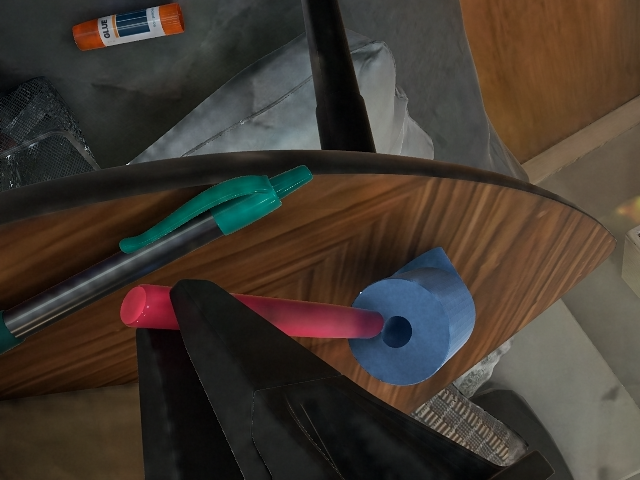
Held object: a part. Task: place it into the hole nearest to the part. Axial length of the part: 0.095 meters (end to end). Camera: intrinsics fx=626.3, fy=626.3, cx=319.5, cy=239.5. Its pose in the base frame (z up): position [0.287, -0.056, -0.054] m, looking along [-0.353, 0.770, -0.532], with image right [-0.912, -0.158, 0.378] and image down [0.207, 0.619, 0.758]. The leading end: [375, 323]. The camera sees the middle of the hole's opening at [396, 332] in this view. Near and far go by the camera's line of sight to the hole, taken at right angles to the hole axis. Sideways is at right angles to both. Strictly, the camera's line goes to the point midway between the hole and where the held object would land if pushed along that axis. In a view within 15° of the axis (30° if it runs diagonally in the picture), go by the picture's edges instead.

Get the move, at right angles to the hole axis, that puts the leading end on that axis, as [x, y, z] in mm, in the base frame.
[-4.0, -1.3, 5.6]
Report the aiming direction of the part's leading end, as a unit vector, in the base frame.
[-0.79, 0.61, -0.08]
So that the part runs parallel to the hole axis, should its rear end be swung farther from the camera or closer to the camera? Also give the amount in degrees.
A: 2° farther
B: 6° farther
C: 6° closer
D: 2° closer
C
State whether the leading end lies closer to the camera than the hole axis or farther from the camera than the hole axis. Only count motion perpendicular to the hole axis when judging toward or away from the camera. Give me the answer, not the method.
farther
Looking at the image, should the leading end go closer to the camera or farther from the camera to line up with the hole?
closer
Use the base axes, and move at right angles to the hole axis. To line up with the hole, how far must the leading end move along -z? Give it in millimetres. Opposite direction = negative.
-6
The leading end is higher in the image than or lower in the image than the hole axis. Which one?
higher
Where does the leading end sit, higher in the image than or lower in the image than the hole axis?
higher
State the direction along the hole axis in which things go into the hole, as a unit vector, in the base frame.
[-0.70, 0.62, -0.36]
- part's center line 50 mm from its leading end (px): [274, 315]
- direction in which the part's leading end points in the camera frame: [0.60, 0.15, 0.79]
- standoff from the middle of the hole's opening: 2 mm
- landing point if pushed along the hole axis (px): [377, 323]
